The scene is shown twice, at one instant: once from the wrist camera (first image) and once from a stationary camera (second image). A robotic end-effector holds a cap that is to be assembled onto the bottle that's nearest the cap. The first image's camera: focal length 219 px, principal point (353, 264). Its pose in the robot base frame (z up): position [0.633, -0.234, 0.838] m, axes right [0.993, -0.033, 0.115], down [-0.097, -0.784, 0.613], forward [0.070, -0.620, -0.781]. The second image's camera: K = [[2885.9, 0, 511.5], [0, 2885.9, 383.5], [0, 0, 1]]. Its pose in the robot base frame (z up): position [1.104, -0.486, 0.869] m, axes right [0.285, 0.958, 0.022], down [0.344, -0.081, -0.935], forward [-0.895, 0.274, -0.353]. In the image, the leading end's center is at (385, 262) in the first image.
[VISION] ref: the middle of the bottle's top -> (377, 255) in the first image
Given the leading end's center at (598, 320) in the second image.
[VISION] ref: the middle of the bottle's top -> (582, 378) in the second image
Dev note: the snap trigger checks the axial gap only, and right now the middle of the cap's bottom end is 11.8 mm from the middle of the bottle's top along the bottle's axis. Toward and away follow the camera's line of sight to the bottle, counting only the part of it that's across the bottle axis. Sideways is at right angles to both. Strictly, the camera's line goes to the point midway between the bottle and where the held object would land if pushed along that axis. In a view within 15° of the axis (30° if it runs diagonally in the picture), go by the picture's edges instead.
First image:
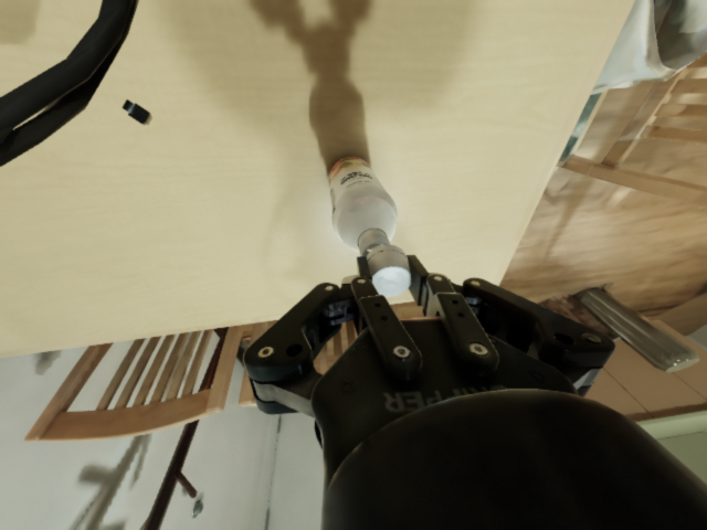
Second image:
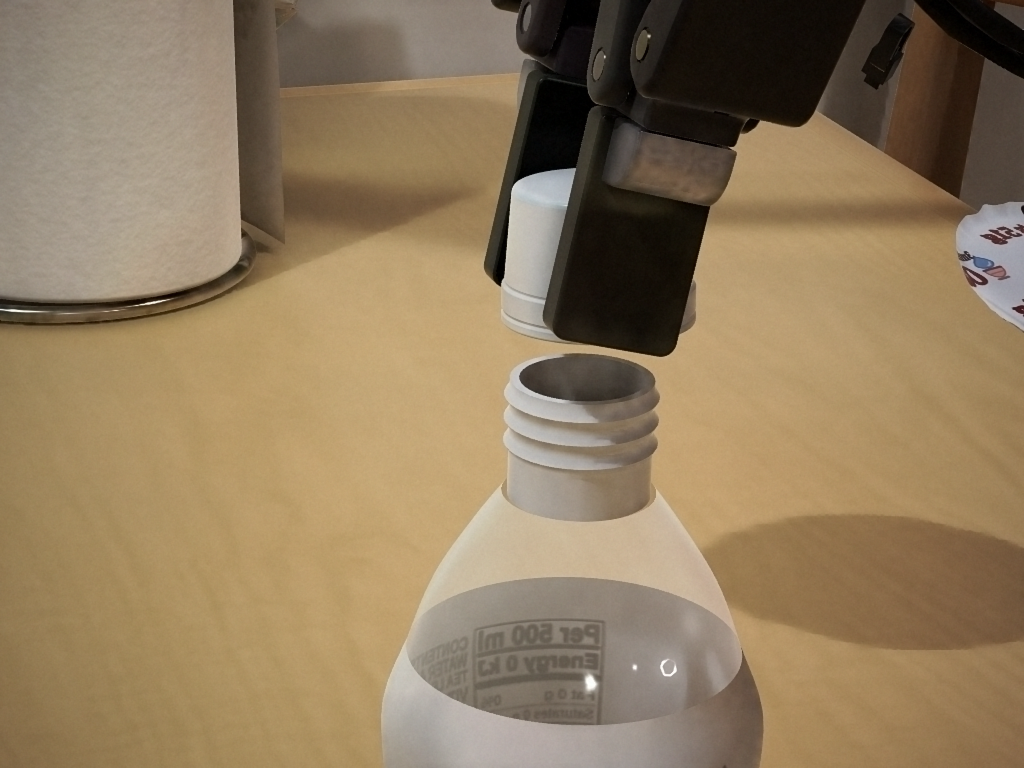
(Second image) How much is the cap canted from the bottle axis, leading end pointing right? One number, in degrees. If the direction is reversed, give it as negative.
1
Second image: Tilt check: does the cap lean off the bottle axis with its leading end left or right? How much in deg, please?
Right, 1°
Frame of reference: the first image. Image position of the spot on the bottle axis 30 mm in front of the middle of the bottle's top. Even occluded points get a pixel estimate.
(385, 279)
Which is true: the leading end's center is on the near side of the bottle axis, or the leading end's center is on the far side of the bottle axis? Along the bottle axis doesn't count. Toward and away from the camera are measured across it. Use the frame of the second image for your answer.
Near side
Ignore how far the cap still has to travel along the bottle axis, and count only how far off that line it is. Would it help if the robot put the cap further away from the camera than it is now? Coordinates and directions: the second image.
Yes
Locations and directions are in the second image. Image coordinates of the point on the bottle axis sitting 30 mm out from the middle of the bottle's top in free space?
(587, 210)
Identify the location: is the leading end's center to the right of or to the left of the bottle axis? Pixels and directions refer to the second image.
Right
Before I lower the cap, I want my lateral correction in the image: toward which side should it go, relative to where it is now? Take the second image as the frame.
The left.
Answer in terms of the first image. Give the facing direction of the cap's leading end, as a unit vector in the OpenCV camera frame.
[-0.04, -0.62, 0.78]
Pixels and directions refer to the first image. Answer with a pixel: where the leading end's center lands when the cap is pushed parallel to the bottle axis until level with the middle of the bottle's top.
(382, 253)
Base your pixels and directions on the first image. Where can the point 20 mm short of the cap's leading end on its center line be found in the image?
(389, 279)
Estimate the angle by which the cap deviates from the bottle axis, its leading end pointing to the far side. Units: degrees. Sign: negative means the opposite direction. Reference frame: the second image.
-4
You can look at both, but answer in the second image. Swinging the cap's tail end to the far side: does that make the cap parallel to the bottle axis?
No
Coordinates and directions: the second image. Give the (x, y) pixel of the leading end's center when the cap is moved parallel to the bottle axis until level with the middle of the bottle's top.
(596, 385)
